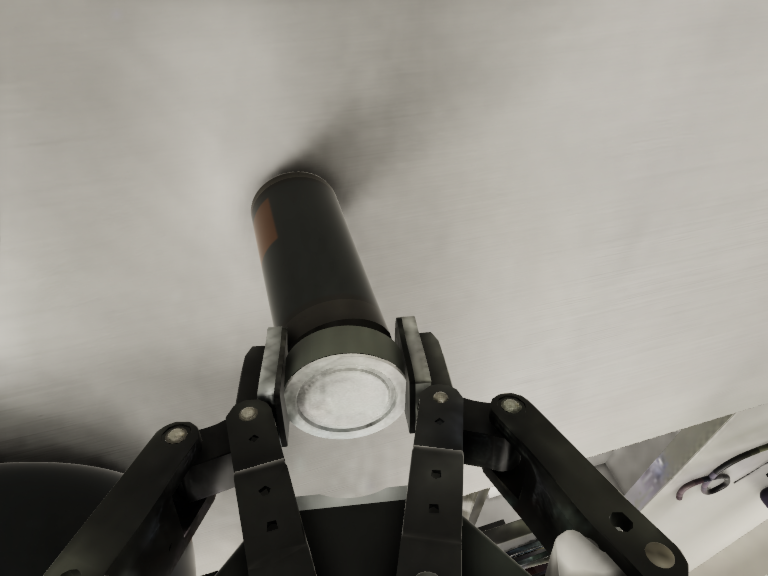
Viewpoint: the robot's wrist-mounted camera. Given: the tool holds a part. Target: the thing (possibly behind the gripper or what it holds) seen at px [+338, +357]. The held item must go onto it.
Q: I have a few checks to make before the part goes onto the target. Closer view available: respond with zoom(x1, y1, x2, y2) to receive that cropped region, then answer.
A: zoom(220, 220, 470, 470)
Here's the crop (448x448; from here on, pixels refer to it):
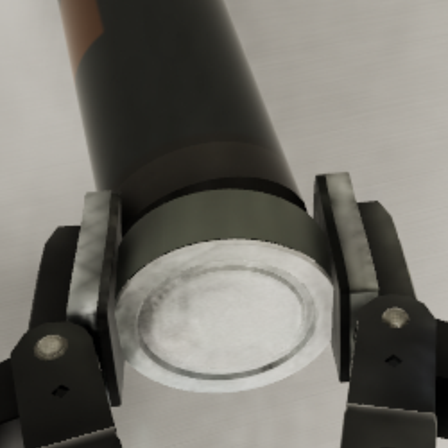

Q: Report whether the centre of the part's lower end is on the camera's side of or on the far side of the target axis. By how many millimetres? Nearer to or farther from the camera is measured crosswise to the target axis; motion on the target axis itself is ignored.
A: camera's side, 6.3 mm

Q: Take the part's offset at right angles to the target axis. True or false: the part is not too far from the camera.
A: True

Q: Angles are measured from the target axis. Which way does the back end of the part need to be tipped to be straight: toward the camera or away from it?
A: The back end needs to be tipped away from the camera.

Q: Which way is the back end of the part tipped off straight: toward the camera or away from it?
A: The back end is tipped toward the camera.

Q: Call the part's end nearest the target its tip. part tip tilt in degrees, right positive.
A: 9

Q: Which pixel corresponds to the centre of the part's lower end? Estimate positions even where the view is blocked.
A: (223, 269)

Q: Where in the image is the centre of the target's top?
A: (212, 245)

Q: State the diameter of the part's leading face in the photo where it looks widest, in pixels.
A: 217 px

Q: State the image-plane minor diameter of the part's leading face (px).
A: 148 px

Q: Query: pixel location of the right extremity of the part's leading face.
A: (329, 248)

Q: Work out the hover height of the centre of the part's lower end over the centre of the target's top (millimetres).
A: 10.3 mm

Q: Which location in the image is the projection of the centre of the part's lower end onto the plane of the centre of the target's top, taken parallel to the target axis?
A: (210, 226)

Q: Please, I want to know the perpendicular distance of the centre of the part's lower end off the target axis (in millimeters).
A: 6.3 mm
